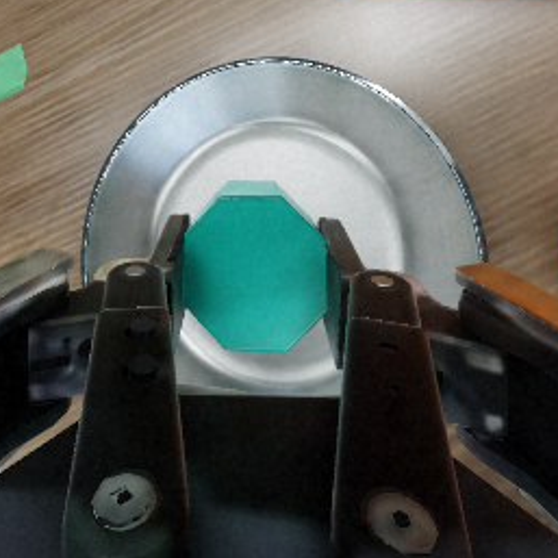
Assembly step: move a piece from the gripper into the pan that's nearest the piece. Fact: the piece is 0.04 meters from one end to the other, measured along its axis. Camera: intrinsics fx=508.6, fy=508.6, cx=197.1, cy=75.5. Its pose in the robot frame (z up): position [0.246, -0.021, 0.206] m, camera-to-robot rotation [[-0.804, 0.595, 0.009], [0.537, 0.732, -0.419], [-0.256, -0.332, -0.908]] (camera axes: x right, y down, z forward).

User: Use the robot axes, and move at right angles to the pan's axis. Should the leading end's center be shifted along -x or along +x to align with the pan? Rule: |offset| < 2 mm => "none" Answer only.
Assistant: none
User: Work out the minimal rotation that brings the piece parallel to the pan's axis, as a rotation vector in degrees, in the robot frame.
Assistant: [16, -1, 0]
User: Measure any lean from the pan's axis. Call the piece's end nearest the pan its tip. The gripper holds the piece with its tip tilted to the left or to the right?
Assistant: The tip is tilted to the left.
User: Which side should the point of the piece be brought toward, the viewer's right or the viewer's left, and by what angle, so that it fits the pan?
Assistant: The viewer's right, 8°
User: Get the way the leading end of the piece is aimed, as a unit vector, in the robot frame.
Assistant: [-0.01, -0.28, -0.96]
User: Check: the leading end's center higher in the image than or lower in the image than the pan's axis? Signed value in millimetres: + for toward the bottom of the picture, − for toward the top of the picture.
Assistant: -1.0
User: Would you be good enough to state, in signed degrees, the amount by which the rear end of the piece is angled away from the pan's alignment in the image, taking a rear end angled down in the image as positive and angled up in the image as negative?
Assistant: +14°
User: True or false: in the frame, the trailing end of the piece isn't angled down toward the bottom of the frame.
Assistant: False
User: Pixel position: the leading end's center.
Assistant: (253, 238)
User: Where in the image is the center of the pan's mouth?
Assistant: (264, 242)
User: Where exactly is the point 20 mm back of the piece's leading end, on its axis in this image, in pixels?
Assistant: (253, 253)
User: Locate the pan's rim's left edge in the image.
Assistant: (88, 244)
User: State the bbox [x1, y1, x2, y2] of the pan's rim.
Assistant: [88, 63, 478, 475]
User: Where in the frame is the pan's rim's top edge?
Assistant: (256, 63)
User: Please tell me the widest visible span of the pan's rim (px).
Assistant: 416 px
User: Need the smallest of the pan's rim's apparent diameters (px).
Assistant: 384 px
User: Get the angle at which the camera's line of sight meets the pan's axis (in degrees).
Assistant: 8°
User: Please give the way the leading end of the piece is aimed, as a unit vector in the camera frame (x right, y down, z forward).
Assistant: [0.10, 0.10, 0.99]
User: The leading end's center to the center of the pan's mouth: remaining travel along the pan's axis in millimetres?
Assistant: Hard to tell from nearly end-on: about 6 to 26 mm. A side view would settle it.
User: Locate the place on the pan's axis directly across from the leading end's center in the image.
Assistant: (260, 241)
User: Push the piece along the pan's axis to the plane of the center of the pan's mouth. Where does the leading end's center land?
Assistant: (257, 239)
